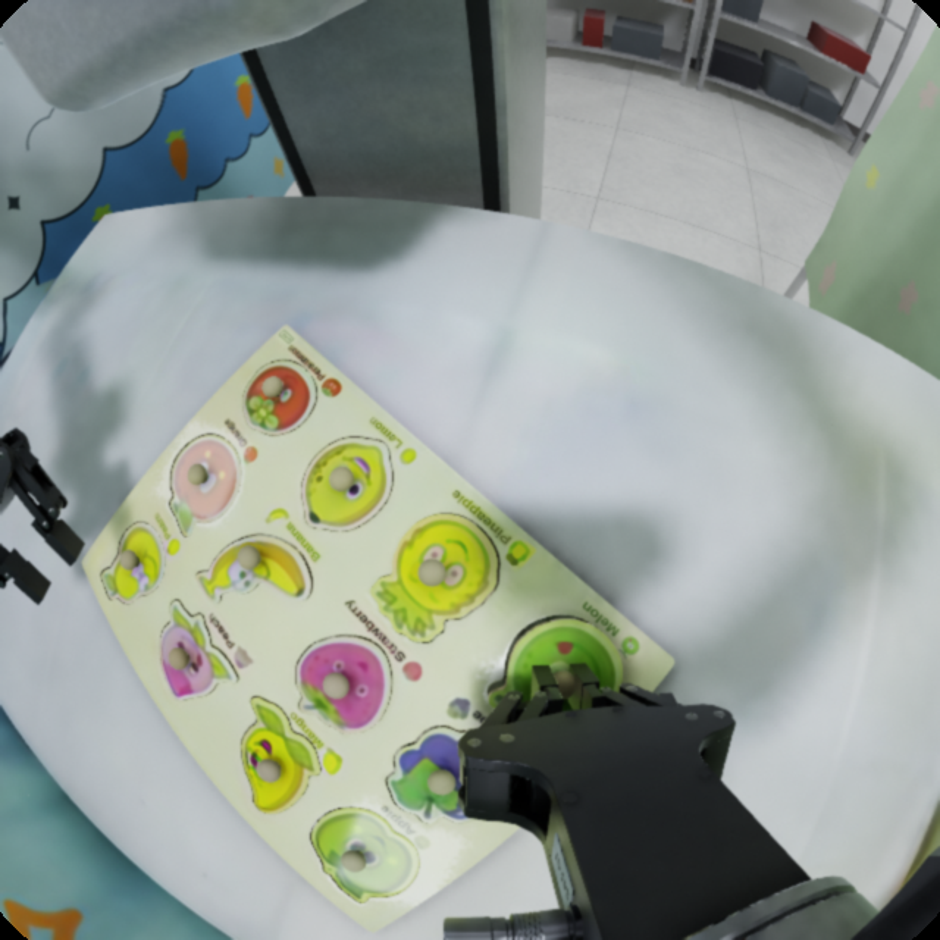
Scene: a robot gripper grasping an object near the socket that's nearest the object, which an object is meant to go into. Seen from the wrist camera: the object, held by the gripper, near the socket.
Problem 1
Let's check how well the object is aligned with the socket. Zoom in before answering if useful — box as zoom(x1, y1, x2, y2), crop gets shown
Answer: zoom(400, 550, 670, 820)
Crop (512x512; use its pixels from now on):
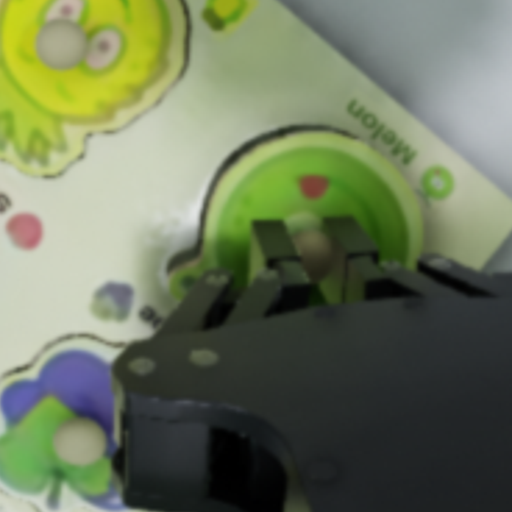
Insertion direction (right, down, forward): [0.08, 0.32, 0.95]
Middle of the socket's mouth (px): x=293, y=252
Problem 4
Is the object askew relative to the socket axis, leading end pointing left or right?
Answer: Left
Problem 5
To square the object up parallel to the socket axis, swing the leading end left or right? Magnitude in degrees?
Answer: 6 deg right
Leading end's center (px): x=295, y=259
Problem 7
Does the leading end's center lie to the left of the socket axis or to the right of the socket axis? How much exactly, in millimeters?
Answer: 0.0 mm
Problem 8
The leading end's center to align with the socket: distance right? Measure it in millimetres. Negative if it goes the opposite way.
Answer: 0.0
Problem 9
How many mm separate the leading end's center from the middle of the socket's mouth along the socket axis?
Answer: Can't tell exactly when looking along the axis: probably 0 to 11 mm. A side view would settle it.
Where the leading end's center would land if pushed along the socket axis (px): x=293, y=255
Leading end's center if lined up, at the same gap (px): x=296, y=256
